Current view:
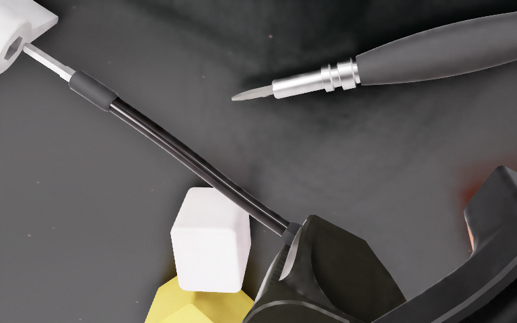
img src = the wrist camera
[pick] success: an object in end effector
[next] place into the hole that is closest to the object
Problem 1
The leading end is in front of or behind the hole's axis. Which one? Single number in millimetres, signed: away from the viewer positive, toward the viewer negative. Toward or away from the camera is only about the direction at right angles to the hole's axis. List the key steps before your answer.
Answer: Leading end at x=24, y=45, hole at x=13, y=48
Gap along the axis ≈ 2.3 mm
Pushed straight in, it lands at x=18, y=41
Its miss has a component of 0.6 px away from the viewer
Scale that way ≈ 0.84 px/mm
Offset = 0.6 / 0.84 = 0.7 mm
Answer: 0.7
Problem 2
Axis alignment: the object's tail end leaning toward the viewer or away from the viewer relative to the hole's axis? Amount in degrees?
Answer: toward, 14°
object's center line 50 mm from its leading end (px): x=148, y=129
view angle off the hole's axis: 75°
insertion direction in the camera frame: [-0.83, -0.53, -0.18]
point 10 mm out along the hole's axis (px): x=40, y=65
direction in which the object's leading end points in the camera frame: [-0.83, -0.55, 0.06]
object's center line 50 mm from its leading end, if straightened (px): x=155, y=127
